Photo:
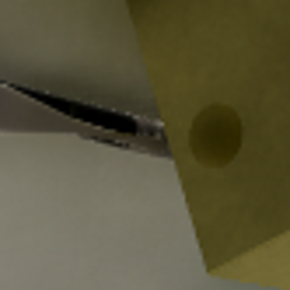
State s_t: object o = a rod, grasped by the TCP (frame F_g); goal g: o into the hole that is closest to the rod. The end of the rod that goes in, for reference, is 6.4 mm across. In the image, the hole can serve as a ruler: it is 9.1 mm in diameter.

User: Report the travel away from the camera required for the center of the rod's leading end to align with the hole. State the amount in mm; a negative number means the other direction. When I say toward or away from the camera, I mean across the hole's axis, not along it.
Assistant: -5

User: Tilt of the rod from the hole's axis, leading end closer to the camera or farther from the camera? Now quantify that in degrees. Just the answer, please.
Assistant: Farther, 1°

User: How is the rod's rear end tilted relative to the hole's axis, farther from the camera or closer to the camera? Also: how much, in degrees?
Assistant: Closer, 1°

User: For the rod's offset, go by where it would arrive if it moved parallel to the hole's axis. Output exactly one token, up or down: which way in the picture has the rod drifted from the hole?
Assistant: down

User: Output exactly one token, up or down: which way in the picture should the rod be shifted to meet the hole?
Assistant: up

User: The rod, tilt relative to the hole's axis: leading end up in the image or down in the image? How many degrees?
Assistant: Up, 1°

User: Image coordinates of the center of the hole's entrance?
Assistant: (215, 135)

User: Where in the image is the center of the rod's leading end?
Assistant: (165, 148)

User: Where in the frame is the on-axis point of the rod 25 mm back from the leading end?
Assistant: (39, 118)

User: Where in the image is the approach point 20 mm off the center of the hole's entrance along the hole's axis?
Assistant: (117, 109)

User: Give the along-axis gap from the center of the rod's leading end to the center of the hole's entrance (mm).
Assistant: 4 mm

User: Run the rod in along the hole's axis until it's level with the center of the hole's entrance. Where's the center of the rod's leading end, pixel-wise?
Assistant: (182, 152)
